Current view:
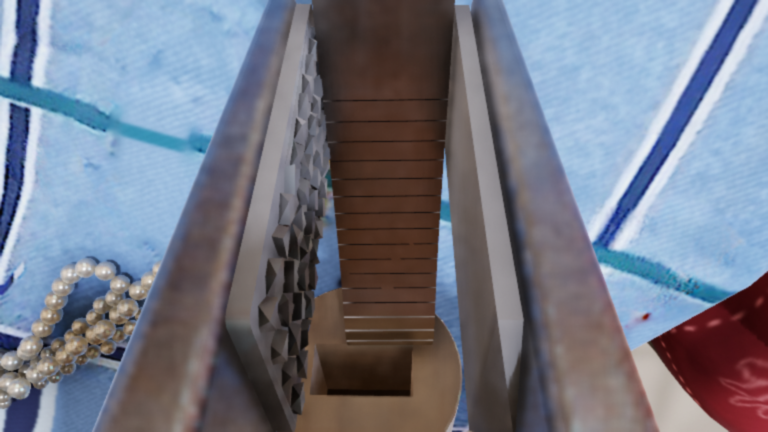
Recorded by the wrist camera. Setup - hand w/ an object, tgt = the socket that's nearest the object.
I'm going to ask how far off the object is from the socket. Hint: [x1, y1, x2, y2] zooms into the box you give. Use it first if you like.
[140, 52, 520, 432]
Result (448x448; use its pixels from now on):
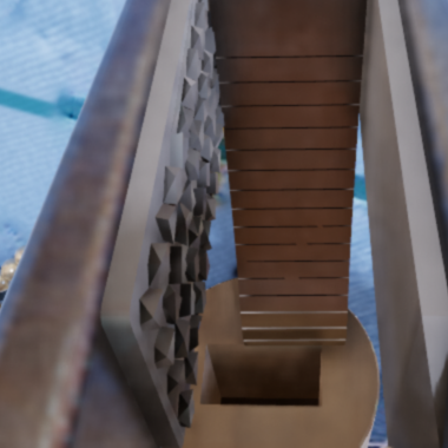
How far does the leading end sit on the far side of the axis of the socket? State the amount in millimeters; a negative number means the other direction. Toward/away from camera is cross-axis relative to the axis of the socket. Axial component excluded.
6
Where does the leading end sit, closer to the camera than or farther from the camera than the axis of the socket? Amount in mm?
6 mm farther
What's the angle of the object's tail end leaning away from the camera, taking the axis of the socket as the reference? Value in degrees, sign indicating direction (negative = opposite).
13
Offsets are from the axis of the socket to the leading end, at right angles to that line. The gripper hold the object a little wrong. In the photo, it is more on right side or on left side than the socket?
Right side
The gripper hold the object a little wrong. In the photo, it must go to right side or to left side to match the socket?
Left side
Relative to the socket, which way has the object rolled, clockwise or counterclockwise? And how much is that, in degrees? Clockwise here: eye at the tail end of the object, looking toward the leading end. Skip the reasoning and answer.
1° counterclockwise
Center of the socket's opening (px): [262, 373]
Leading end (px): [294, 339]
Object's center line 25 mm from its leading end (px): [292, 239]
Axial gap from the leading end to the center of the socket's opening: 0 mm
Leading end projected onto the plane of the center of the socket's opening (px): [294, 339]
